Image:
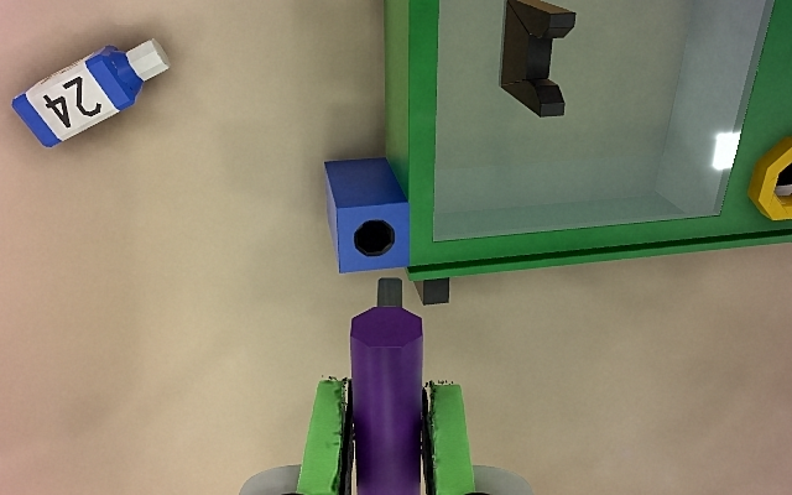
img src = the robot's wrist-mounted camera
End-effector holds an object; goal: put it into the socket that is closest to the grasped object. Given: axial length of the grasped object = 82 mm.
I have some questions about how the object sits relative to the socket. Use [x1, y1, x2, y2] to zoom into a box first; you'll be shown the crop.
[280, 190, 470, 380]
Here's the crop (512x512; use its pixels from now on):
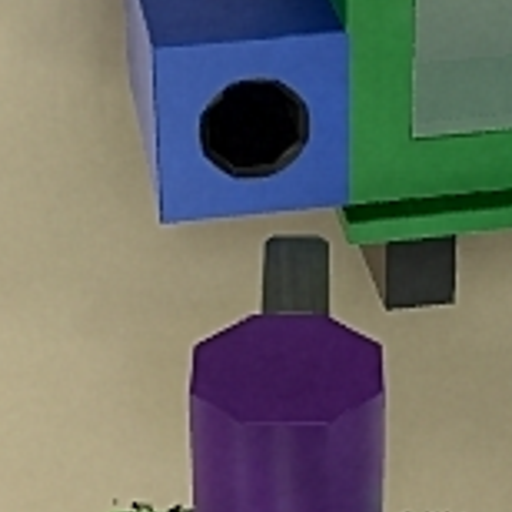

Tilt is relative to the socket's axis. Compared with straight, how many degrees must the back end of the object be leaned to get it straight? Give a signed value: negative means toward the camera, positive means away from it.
+4°

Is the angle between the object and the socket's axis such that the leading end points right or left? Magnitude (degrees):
10 degrees right

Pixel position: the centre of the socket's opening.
x=254, y=129

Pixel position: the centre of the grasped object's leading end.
x=296, y=256

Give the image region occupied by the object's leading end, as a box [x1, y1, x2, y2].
[267, 231, 324, 280]

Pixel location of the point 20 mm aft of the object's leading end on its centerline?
x=295, y=346

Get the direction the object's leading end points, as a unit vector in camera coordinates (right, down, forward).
[0.00, -0.46, 0.89]

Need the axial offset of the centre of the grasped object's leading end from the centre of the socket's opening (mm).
34.4

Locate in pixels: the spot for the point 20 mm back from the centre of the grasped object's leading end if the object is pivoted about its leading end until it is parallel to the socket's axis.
x=327, y=346

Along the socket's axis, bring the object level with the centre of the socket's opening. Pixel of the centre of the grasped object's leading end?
x=253, y=130
